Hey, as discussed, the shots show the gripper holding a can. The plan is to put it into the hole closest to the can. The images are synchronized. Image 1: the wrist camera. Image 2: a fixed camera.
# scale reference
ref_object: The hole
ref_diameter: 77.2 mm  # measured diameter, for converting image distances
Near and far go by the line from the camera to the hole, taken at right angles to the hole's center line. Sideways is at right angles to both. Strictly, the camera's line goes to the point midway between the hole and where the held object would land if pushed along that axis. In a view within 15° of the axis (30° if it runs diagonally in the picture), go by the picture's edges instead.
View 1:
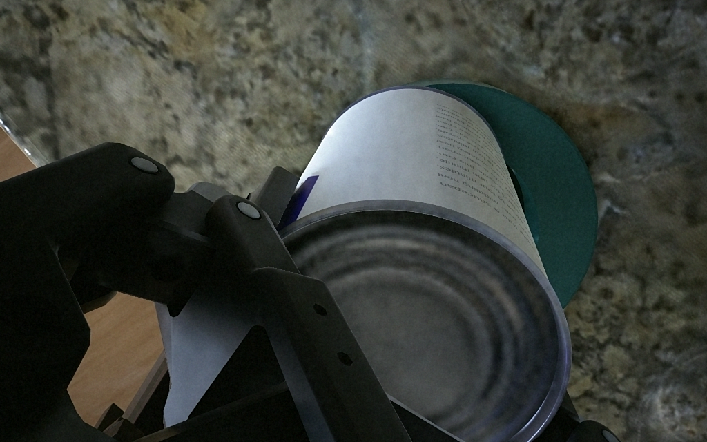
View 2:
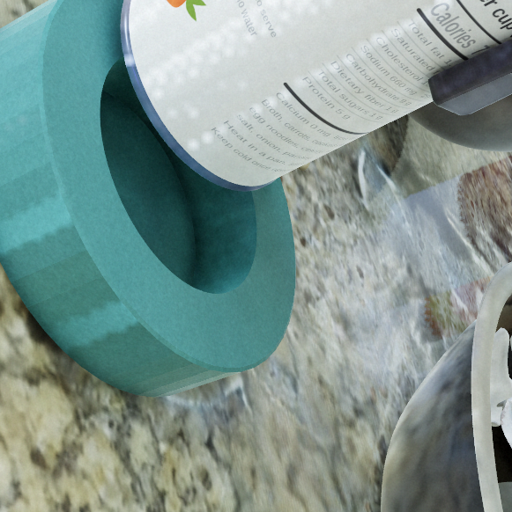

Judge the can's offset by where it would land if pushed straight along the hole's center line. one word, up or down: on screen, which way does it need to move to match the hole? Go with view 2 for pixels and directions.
down

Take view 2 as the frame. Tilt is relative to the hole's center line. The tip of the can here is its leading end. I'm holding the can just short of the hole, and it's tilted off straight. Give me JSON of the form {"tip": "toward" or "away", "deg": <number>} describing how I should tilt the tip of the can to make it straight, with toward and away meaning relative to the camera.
{"tip": "toward", "deg": 7}

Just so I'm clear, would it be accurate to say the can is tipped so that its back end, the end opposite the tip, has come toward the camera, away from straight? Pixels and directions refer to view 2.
Yes

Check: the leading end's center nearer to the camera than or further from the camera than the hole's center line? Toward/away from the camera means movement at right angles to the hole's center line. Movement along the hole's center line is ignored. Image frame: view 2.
Further

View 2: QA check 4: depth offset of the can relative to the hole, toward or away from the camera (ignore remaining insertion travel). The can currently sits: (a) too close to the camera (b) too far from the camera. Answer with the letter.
b
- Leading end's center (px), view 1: (408, 181)
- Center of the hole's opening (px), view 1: (446, 235)
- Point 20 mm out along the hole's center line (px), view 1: (451, 253)
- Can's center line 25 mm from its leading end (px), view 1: (405, 206)
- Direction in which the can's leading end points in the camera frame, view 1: [0.12, -0.42, 0.90]
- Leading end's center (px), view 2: (209, 79)
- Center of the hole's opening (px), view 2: (184, 172)
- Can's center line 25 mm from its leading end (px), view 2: (269, 43)
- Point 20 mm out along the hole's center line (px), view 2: (238, 148)
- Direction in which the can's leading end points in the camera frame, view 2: [-0.73, 0.29, 0.62]
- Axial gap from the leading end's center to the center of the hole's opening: 9.8 mm
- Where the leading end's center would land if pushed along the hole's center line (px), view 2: (184, 91)
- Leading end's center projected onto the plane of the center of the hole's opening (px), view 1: (407, 175)

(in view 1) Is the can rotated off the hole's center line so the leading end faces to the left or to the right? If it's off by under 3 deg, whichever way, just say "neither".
Right
